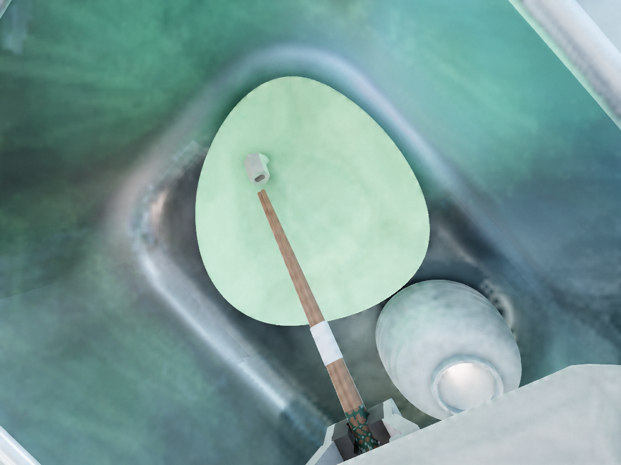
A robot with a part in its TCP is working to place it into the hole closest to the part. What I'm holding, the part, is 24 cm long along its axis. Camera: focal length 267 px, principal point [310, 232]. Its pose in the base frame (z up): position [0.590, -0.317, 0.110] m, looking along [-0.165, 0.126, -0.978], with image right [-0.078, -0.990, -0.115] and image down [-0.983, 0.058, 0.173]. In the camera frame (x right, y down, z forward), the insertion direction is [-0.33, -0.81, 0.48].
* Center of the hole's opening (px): [259, 178]
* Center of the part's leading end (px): [261, 191]
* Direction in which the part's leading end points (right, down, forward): [-0.39, -0.79, 0.47]
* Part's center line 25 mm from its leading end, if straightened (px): [268, 214]
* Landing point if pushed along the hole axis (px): [256, 176]
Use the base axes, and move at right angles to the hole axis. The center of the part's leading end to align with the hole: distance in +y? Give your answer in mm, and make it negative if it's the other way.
-2.1
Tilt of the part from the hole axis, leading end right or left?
Left
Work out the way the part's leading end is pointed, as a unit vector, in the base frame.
[0.73, 0.40, -0.55]
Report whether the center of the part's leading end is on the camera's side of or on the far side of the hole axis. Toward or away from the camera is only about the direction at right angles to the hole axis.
Camera's side
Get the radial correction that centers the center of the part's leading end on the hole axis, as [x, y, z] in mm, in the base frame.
[-1.6, -2.1, -3.3]
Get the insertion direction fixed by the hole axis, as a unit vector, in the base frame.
[0.75, 0.34, -0.57]
